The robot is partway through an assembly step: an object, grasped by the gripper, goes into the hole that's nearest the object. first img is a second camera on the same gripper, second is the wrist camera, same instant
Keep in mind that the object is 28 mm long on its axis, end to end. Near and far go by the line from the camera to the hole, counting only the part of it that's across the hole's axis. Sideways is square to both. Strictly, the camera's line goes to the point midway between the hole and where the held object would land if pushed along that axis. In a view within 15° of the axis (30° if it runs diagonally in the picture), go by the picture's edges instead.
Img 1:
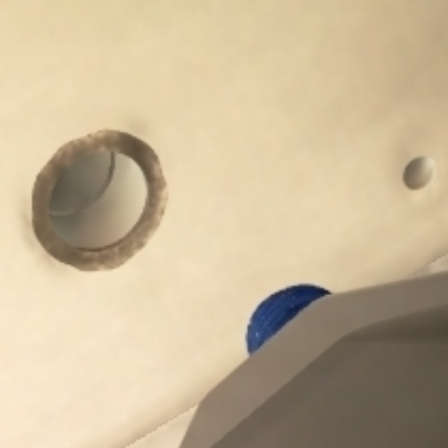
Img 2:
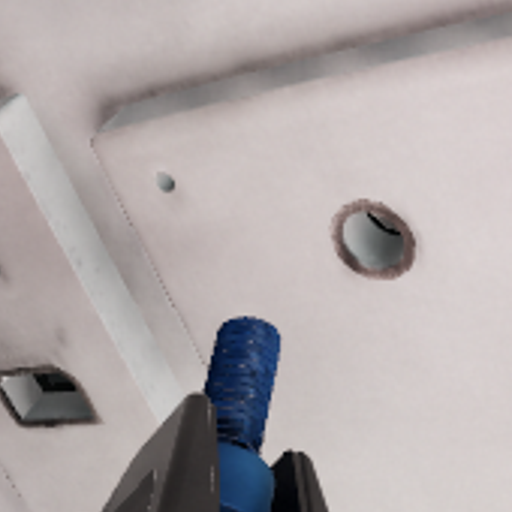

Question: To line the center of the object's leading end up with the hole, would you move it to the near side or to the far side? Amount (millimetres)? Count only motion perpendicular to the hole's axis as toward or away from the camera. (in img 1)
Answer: Near side, 4.6 mm

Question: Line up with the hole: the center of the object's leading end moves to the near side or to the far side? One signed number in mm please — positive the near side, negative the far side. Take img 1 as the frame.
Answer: 4.6

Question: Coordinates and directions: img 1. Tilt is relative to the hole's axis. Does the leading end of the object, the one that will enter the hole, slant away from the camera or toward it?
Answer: away
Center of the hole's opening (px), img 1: [99, 202]
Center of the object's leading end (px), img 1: [298, 333]
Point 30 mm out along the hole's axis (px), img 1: [247, 357]
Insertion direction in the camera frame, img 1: [-0.39, -0.41, 0.82]
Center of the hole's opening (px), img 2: [372, 241]
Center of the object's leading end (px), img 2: [249, 337]
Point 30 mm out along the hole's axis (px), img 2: [281, 374]
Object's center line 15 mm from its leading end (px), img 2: [228, 436]
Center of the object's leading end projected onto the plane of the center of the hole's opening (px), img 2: [332, 225]
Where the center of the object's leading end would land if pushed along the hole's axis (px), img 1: [162, 203]
